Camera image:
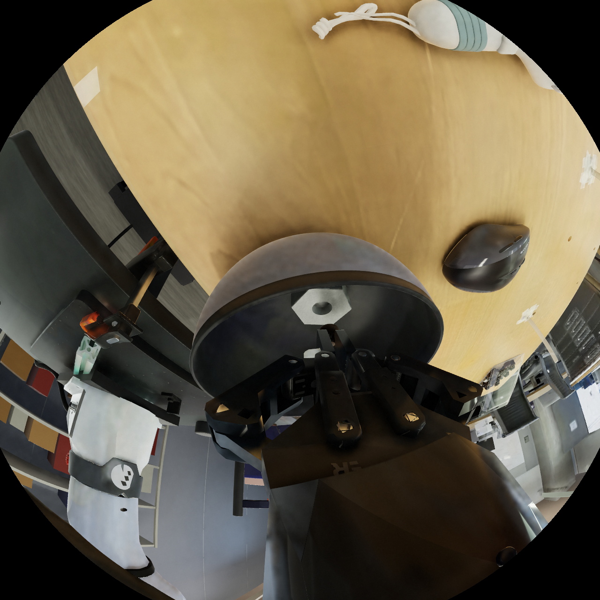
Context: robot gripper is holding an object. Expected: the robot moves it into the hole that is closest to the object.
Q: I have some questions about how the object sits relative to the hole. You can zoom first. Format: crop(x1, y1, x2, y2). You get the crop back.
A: crop(280, 270, 380, 370)
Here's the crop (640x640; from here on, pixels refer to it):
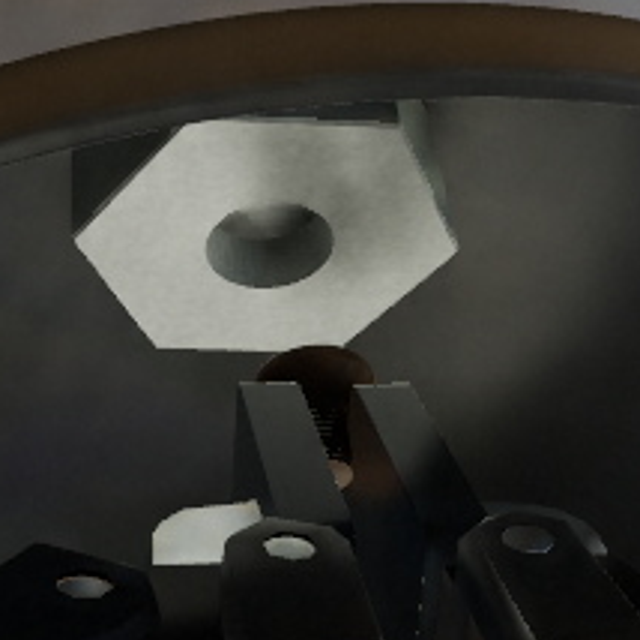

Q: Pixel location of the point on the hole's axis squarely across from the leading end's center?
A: (280, 345)

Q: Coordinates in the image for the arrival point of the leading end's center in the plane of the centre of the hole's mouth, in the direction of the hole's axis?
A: (300, 286)

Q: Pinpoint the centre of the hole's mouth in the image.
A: (269, 246)

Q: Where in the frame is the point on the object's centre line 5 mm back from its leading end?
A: (316, 416)

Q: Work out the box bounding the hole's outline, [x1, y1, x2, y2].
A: [205, 202, 333, 288]

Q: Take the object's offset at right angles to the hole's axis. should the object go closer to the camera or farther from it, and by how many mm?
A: closer to the camera, 8 mm

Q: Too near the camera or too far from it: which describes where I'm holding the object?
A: Too far from it.

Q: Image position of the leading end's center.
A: (312, 384)

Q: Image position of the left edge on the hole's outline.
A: (205, 254)

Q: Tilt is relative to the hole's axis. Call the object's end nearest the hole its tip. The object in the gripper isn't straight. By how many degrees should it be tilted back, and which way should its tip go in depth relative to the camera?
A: 4°, tip toward the camera

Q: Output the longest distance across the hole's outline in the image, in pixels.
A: 129 px

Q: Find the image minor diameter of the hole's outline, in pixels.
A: 85 px
